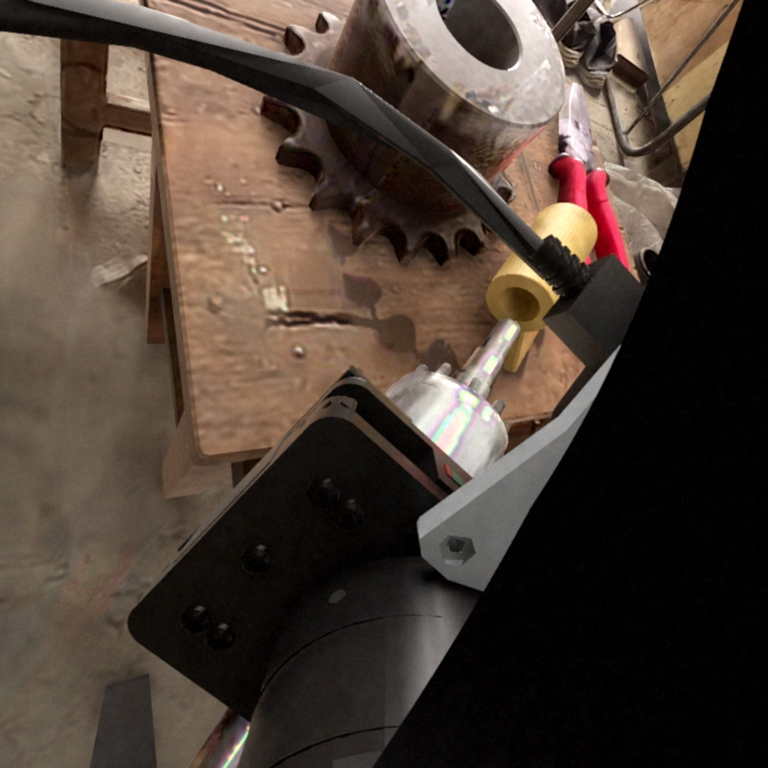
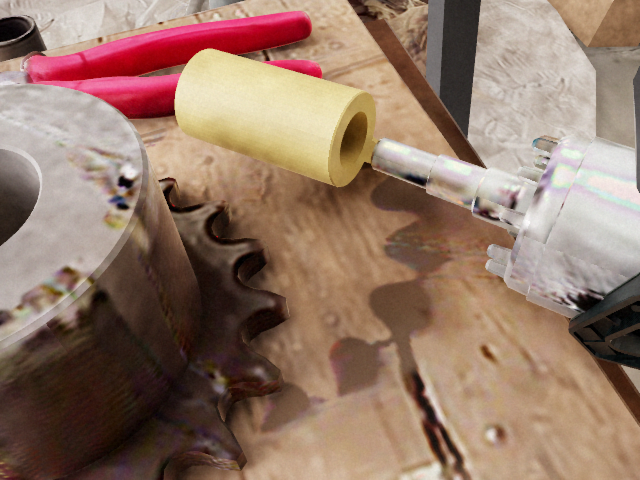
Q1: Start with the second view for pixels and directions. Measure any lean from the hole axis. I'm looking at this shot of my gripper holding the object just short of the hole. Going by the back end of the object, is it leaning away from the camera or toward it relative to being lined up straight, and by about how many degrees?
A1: Away from the camera, 2.6°

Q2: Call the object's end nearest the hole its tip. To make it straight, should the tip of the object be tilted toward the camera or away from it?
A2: The tip should be tilted 2.6° away from the camera.

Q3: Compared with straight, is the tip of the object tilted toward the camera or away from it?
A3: The tip is tilted 2.6° toward the camera.

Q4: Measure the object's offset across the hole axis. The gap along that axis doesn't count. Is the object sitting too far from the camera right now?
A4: Yes

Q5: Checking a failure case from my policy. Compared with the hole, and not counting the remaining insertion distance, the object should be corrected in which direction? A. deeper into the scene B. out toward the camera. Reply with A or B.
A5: B

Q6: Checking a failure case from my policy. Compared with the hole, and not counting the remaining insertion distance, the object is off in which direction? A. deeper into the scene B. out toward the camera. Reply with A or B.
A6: A

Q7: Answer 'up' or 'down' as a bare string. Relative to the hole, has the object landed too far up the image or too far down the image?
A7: down

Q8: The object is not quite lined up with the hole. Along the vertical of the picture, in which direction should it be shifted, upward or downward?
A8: Upward

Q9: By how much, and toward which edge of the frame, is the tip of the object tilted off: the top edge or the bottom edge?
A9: 2.6° toward the top edge

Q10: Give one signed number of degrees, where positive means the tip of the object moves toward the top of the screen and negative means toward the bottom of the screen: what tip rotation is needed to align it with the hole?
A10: -2.6
